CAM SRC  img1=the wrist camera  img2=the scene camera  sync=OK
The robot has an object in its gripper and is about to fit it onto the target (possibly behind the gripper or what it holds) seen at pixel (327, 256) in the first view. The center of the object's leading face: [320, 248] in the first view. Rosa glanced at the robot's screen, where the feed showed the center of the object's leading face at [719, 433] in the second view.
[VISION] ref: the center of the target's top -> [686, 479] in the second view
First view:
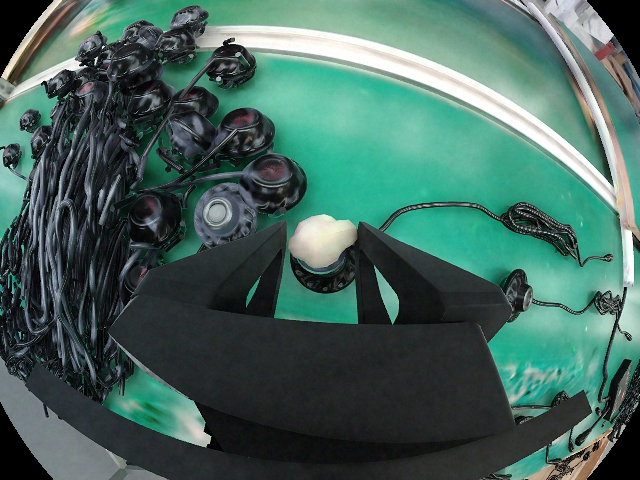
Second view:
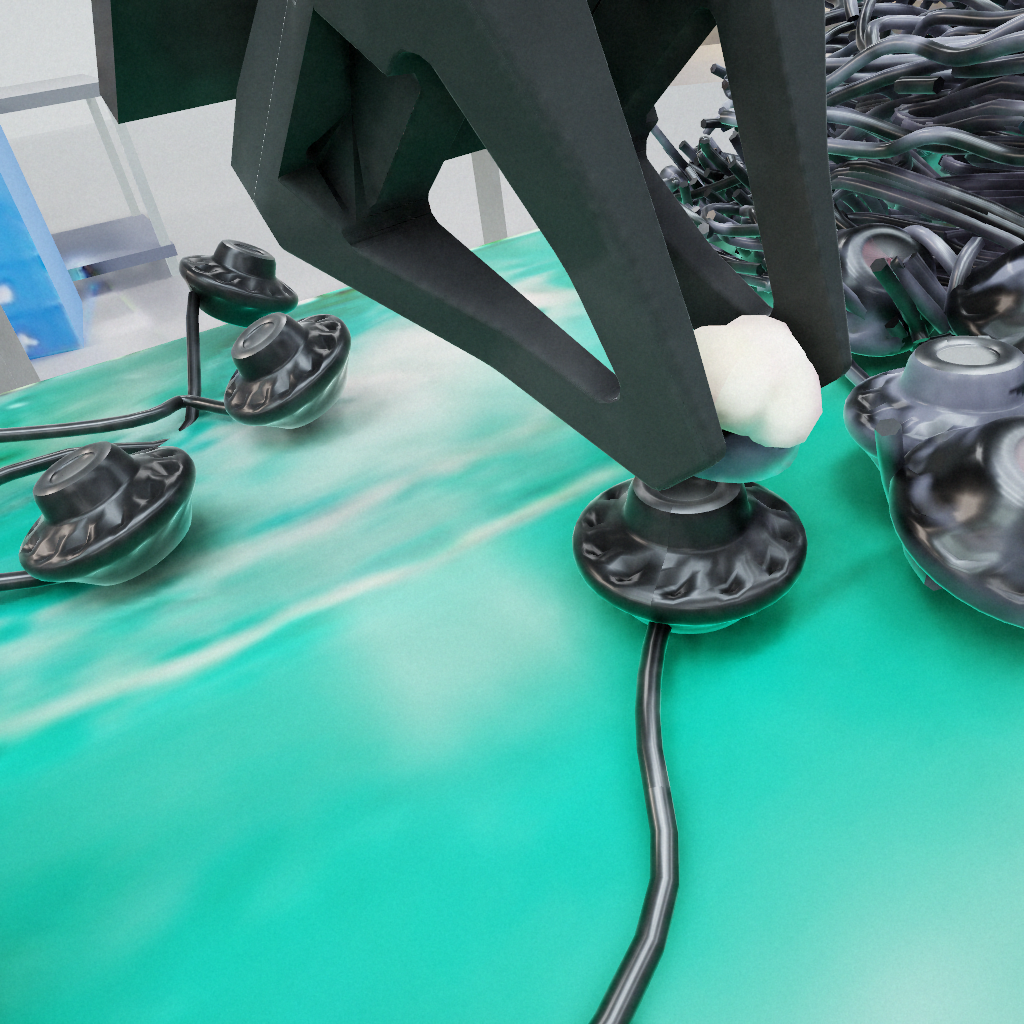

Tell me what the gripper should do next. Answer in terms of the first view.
Swing the object's rear end 10.5° down in the image, pivoting on its leading end. Move the object 4 mm right and 4 mm down in the image. Then push it straight on.
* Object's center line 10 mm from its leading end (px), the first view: [321, 243]
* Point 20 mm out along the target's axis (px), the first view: [330, 255]
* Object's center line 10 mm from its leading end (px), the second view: [731, 381]
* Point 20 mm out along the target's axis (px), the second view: [686, 371]
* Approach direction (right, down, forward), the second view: [0.13, 0.81, 0.57]
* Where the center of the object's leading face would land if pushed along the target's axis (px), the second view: [718, 475]
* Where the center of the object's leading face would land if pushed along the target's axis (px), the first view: [319, 249]

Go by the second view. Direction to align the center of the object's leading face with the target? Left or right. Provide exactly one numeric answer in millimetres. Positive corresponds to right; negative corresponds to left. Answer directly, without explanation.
-5

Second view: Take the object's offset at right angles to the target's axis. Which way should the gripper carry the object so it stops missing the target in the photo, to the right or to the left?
It should carry it to the left.
